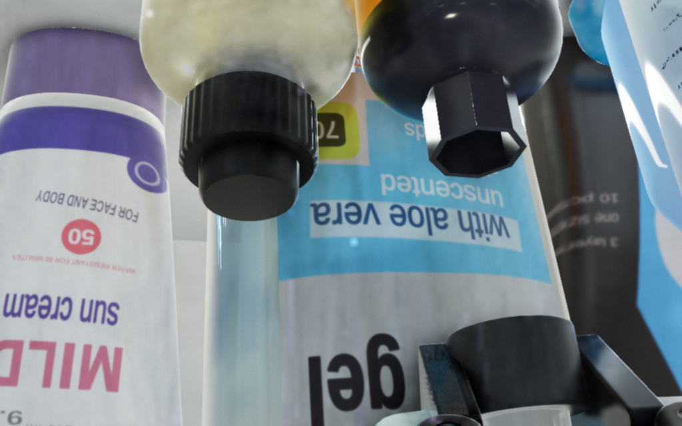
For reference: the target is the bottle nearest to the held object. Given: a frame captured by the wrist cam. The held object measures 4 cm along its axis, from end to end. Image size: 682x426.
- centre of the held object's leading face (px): (508, 331)
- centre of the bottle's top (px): (477, 153)
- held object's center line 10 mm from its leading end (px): (516, 380)
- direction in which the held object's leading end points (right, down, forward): [-0.08, -0.91, 0.40]
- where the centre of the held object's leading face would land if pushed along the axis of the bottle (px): (482, 183)

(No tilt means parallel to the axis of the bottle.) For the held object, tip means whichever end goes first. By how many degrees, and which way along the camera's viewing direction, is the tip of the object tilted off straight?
5.6° toward the camera

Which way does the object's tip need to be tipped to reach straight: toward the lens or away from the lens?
Away from the lens, by 5.6°.

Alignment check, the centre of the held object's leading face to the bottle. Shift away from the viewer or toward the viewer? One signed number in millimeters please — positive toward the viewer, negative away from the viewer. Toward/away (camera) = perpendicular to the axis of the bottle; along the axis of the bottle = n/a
13

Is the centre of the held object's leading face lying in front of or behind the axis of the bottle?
behind
